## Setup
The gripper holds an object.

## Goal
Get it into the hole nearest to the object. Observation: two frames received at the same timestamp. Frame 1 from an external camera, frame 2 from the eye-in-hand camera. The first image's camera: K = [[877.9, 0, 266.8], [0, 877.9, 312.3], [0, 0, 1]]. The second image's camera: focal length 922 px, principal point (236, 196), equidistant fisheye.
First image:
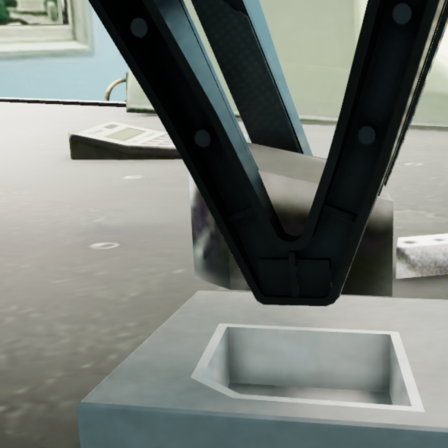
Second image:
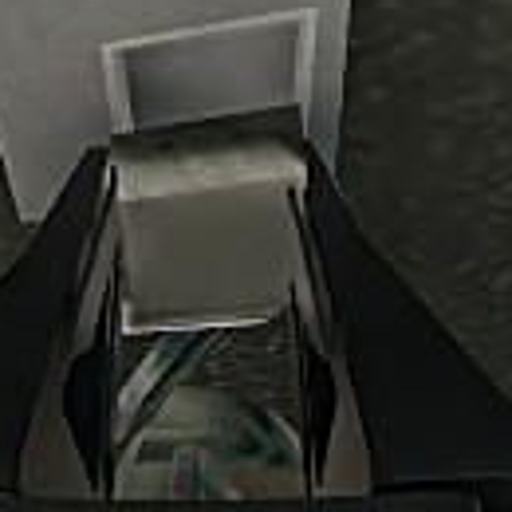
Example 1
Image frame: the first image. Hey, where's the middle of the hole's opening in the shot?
(307, 361)
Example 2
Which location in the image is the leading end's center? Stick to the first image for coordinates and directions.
(295, 267)
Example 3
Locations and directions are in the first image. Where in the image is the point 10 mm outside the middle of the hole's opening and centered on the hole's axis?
(306, 312)
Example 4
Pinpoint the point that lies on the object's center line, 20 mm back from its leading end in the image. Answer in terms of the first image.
(292, 160)
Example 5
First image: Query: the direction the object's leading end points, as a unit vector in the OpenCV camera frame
[0.03, 0.95, 0.31]
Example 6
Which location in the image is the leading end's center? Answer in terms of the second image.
(207, 182)
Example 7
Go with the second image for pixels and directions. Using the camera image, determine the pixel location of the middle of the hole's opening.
(210, 103)
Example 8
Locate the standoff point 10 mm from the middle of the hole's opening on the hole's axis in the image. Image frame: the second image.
(209, 140)
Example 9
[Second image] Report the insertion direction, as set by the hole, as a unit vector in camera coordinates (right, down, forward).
[-0.01, -0.76, 0.65]
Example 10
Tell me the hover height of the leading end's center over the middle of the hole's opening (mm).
18.8 mm
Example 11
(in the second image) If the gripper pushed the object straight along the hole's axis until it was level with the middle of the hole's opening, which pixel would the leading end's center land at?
(208, 111)
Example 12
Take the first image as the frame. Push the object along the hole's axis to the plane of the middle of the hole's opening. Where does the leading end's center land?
(297, 360)
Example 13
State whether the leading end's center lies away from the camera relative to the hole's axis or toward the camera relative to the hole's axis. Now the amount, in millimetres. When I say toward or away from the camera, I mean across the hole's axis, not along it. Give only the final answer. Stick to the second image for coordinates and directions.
Away, 2.2 mm
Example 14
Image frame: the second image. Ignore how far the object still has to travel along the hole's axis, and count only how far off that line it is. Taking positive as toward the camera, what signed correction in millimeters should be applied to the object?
+2.2 mm
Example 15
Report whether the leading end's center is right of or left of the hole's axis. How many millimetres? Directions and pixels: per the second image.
Left, 0.3 mm
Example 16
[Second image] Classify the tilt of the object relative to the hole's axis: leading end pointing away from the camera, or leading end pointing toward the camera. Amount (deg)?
0 deg
